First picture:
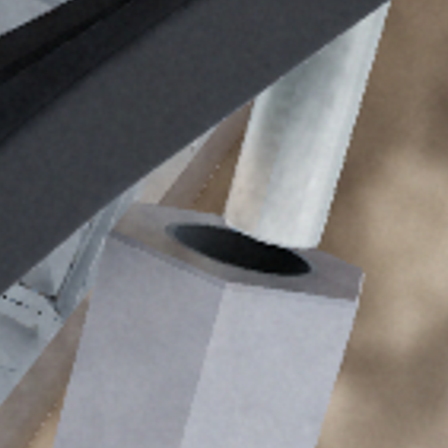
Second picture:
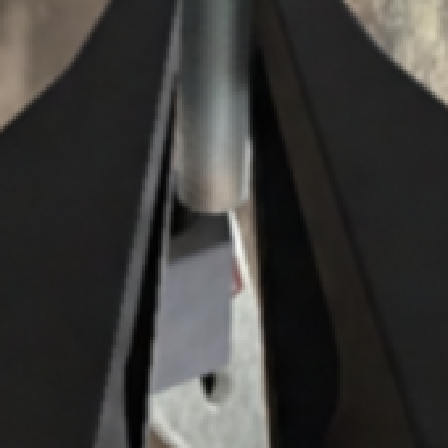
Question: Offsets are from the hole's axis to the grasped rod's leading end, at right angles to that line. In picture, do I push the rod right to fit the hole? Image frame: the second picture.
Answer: No

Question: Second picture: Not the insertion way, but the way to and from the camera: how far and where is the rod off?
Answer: 2 mm too close to the camera

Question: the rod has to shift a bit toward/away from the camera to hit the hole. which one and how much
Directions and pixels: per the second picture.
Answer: away, 2 mm
